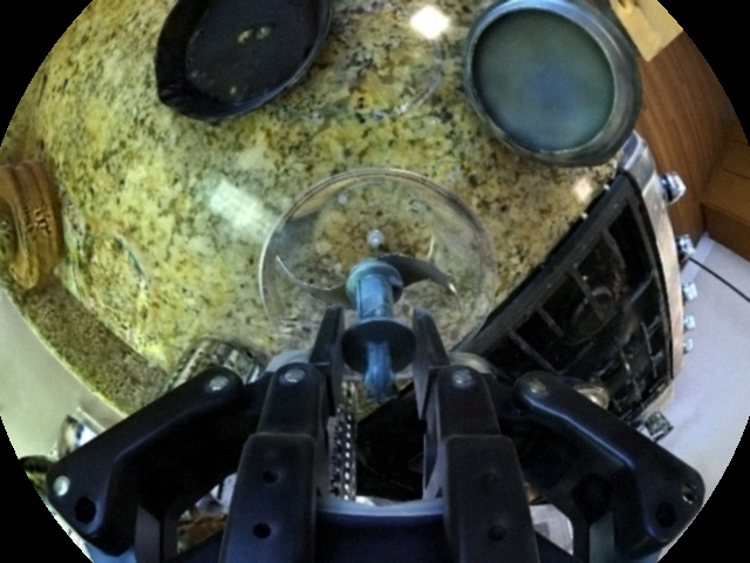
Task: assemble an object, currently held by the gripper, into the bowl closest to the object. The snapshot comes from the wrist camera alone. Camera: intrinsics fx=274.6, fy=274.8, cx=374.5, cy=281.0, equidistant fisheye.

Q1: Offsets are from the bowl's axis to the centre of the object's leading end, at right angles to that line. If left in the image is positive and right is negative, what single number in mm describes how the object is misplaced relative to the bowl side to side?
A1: +2 mm

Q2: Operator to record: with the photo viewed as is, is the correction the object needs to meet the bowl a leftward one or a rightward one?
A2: Rightward

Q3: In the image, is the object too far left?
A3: Yes

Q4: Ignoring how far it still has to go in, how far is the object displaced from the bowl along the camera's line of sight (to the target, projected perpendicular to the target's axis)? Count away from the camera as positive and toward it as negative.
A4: -11 mm

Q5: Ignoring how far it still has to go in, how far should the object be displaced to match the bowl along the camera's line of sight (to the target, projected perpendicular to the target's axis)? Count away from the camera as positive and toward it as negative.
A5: +11 mm
